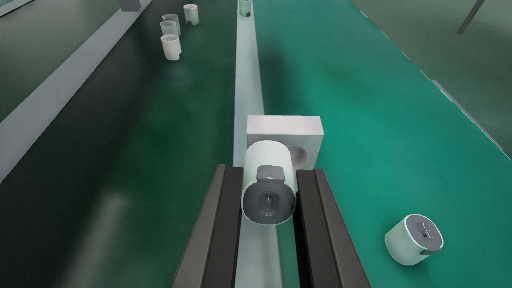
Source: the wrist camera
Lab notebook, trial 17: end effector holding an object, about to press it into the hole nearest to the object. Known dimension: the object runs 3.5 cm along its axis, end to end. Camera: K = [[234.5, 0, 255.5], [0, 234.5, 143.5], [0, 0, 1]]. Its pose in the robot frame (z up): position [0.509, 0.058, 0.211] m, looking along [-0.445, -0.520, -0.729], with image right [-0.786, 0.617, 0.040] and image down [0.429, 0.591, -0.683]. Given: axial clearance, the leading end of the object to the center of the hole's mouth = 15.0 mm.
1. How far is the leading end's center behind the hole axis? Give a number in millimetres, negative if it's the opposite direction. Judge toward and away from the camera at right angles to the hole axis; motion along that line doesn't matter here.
-16.7
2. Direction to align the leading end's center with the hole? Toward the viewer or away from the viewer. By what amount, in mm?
16.7 mm away
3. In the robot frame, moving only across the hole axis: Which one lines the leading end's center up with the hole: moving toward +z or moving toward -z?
-z
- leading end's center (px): (267, 162)
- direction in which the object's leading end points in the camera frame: [0.03, -0.48, 0.88]
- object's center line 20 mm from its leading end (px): (267, 183)
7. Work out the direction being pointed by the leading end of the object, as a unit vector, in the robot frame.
[-0.62, -0.72, -0.31]
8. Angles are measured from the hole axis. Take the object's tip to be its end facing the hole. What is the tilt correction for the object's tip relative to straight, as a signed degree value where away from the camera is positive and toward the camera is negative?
-18°
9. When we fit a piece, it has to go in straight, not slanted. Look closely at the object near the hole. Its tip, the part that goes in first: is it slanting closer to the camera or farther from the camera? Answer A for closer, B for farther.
B
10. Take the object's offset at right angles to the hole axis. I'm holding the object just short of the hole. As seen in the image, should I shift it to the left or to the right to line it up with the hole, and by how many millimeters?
To the right, 11.8 mm
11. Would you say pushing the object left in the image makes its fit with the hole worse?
Yes
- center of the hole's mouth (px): (285, 159)
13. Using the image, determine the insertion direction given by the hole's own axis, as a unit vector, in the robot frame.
[-0.63, -0.77, 0.00]
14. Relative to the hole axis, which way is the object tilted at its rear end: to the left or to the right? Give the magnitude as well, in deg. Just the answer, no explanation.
1 degree right
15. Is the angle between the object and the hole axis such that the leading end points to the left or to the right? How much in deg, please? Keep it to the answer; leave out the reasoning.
1 degree left
